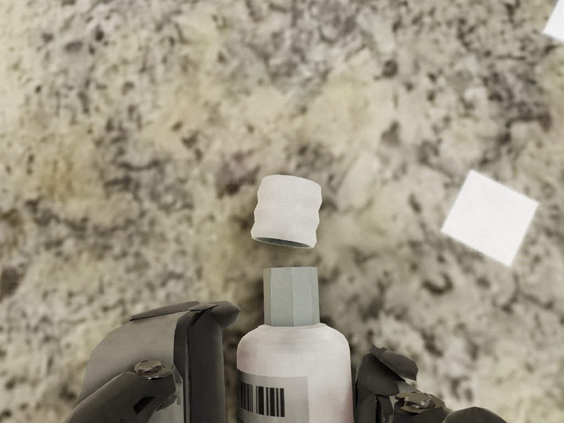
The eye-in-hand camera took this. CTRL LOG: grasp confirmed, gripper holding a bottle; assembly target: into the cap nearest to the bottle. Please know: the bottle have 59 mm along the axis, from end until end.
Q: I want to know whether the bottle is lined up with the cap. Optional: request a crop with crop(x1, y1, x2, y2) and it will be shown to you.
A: crop(110, 133, 400, 423)
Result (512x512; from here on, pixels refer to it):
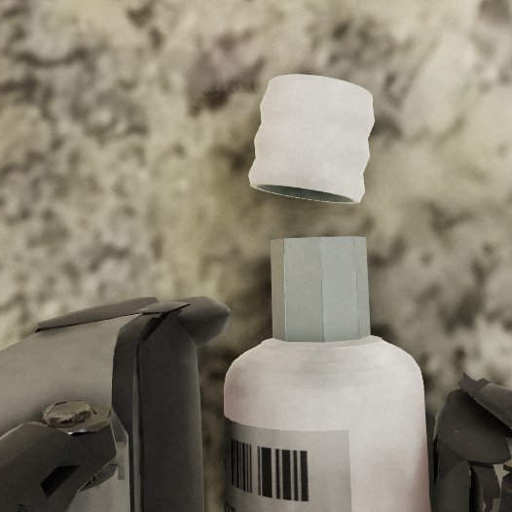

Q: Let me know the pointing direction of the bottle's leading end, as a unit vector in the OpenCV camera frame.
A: [-0.03, -0.98, 0.18]

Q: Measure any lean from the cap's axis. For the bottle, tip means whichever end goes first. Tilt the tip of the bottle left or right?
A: Right

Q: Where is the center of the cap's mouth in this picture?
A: (305, 193)

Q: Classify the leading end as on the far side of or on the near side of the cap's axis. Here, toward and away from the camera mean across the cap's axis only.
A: Near side

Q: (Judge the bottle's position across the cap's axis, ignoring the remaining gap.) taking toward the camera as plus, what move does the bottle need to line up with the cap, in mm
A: -3.7 mm

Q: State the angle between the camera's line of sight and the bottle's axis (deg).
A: 88.2

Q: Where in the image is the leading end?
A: (318, 238)

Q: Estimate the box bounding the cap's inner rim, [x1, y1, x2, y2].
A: [256, 184, 354, 202]

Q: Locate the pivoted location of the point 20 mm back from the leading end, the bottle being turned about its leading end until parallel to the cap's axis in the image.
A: (300, 359)

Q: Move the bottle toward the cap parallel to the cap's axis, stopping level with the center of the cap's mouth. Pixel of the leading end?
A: (324, 194)

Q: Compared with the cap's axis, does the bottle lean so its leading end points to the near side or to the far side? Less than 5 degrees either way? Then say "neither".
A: neither

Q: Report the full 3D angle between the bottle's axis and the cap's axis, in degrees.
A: 10.5
